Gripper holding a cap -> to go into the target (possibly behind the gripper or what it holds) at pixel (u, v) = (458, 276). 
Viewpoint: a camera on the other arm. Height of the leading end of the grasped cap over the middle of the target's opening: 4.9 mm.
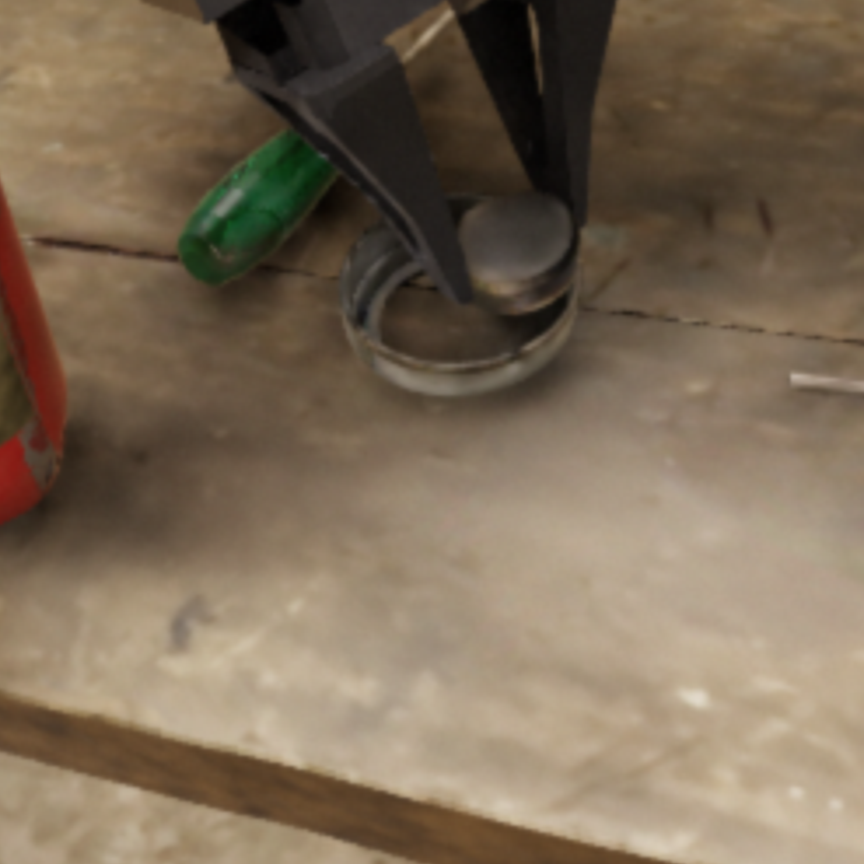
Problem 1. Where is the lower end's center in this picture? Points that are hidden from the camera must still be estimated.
[516, 264]
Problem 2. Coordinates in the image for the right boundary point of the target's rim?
[576, 274]
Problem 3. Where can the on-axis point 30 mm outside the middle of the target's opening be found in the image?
[461, 185]
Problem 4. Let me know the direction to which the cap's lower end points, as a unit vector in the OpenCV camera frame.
[0.31, 0.39, 0.86]
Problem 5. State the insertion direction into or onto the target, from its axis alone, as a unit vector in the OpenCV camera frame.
[0.18, 0.49, 0.85]
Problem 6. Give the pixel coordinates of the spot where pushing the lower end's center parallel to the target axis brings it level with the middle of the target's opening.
[514, 278]
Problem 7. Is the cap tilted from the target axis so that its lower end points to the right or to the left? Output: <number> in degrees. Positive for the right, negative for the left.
7
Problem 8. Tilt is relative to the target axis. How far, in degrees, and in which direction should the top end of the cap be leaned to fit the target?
7° to the right
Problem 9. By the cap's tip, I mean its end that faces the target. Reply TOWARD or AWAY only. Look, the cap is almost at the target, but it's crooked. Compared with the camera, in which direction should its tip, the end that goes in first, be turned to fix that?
TOWARD
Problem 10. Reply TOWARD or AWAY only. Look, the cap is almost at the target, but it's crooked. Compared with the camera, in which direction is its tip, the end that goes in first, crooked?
AWAY
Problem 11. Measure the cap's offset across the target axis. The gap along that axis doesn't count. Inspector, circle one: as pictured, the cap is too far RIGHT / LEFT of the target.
Right
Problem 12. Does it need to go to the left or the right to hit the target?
left
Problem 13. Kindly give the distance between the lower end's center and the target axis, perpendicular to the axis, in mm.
14.4
